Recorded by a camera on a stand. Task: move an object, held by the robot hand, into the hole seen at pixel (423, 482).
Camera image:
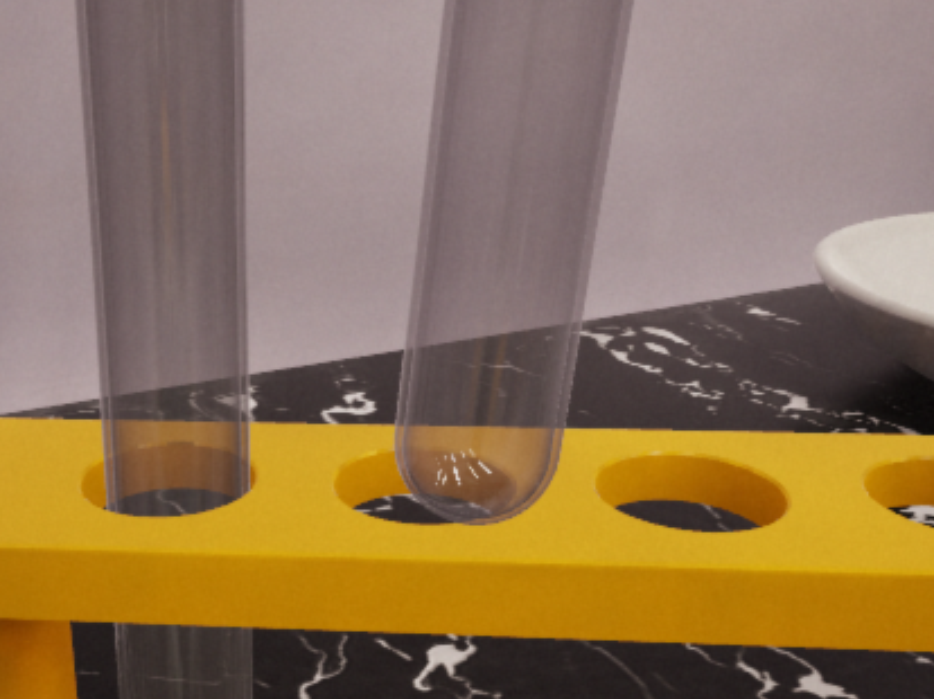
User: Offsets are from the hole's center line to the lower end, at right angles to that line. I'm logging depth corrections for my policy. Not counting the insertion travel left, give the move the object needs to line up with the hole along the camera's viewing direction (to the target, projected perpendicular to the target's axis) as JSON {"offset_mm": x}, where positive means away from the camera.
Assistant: {"offset_mm": 13}
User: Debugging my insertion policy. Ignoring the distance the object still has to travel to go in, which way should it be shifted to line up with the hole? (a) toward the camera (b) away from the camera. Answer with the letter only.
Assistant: b
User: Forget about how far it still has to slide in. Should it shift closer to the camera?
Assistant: No
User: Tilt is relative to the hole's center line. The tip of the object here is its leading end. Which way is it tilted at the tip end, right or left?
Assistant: left
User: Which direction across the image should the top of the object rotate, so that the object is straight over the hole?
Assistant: Left
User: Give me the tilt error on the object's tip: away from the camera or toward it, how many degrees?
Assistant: Toward the camera, 5°
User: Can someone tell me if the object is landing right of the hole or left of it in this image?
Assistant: It's landing right of it.
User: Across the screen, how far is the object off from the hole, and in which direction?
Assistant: 5 mm to the right
